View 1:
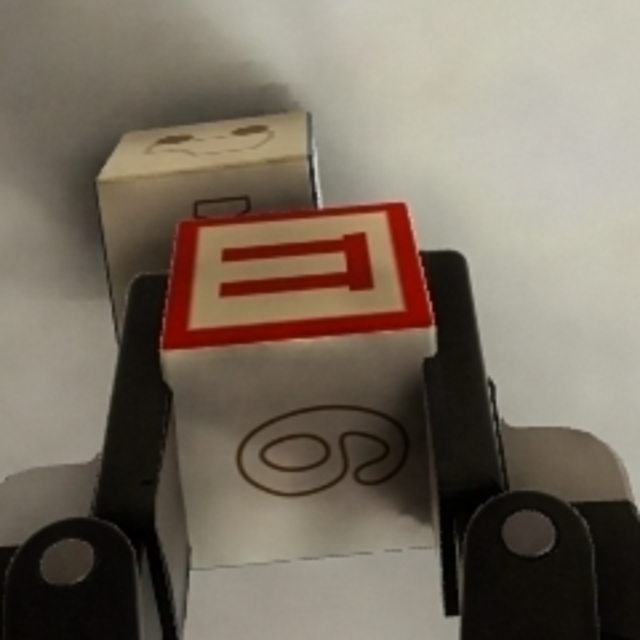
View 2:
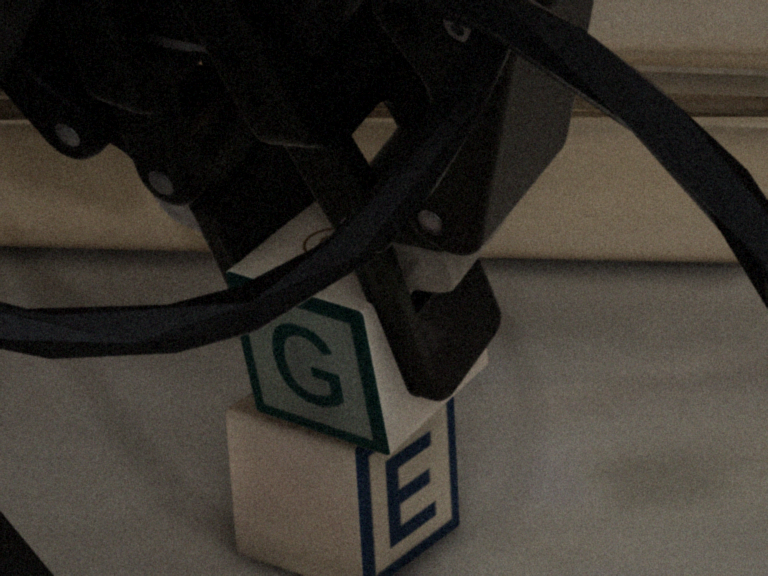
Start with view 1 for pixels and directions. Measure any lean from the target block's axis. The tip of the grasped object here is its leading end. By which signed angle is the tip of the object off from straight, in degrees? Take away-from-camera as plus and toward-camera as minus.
-11°
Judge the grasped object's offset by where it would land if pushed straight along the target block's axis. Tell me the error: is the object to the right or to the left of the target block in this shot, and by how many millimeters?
To the right, 11.9 millimeters
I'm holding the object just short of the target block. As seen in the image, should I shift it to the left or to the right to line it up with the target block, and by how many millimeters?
To the left, 11.9 mm
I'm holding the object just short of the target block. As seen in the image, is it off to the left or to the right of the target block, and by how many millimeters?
To the right, 11.9 mm
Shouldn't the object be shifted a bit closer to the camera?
Yes
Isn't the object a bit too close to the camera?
No
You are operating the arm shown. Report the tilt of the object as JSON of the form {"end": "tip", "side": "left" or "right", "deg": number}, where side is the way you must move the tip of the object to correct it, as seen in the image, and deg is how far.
{"end": "tip", "side": "right", "deg": 3}
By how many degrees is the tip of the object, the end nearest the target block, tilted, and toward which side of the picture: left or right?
3° to the left
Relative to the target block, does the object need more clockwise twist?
No.
